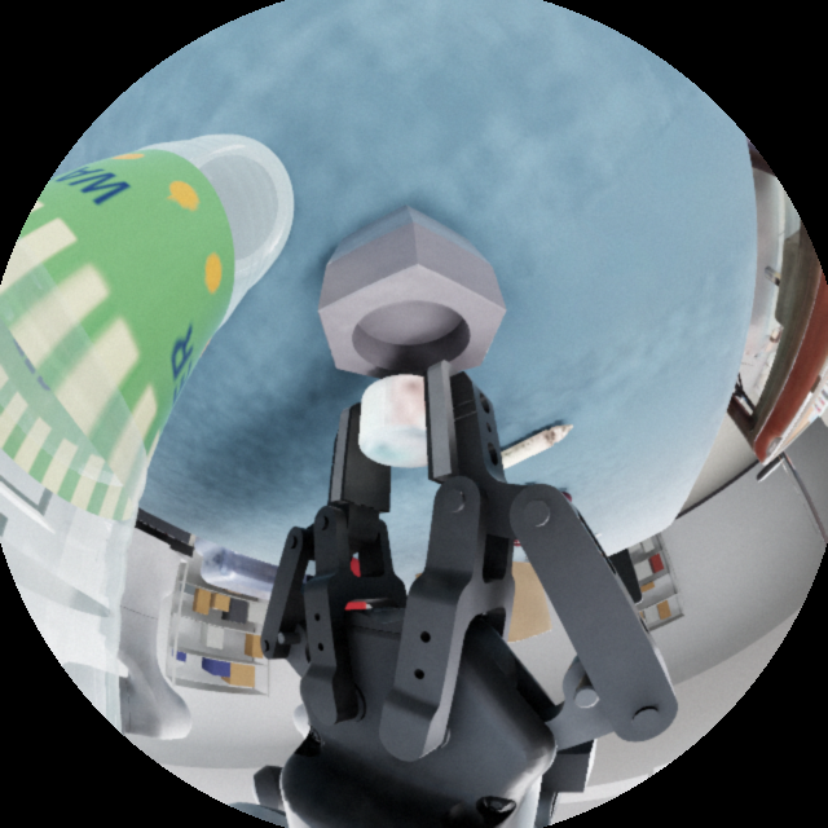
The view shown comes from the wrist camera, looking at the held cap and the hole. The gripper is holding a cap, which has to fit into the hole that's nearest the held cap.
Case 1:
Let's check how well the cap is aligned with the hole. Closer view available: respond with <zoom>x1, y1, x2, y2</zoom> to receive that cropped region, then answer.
<zoom>240, 210, 530, 500</zoom>
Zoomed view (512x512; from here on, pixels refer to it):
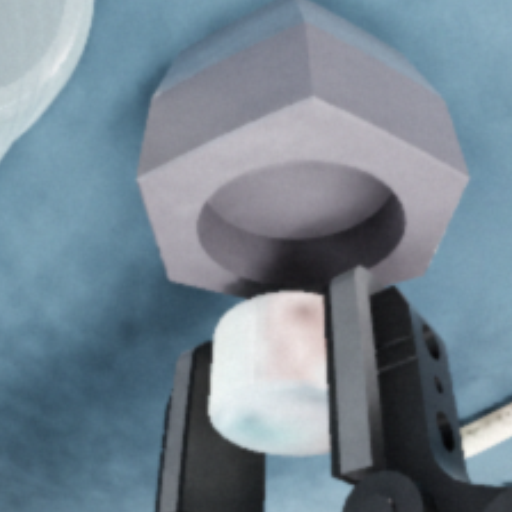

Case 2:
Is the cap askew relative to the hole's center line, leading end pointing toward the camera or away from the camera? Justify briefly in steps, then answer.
If it were straight, the cap would be seen about 66° from end-on
It's seen about 55° from end-on
Its tail end leans 66 - 55 = 11° toward the camera, so its leading end points away from the camera
=> away

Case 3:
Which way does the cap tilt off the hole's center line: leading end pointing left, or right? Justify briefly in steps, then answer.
Leading end at (293, 338)
10 mm back along its center line: (292, 381)
If it were straight, that would be at (295, 385)
The difference has a component of 3.0 px left
At about 5.16 px/mm, that's 3.0 / 5.16 = 0.6 mm
Its tail end leans asin(0.6 / 10) = 3° that way, so its leading end points right
=> right

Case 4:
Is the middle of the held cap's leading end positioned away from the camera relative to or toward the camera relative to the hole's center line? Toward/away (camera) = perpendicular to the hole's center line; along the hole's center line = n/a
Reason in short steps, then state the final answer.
Leading end at (293, 338), hole at (302, 232)
Gap along the axis ≈ 8.9 mm
Pushed straight in, it lands at (291, 300)
Its miss has a component of 66.0 px away from the camera
Scale that way ≈ 2.77 px/mm
Offset = 66.0 / 2.77 = 23.8 mm
=> away

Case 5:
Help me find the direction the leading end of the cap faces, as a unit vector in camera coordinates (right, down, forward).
[0.01, -0.84, 0.54]

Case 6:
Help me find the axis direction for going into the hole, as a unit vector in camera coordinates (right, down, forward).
[-0.05, -0.93, 0.37]

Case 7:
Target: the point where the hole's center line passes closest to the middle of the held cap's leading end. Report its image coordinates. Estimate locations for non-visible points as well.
(304, 277)
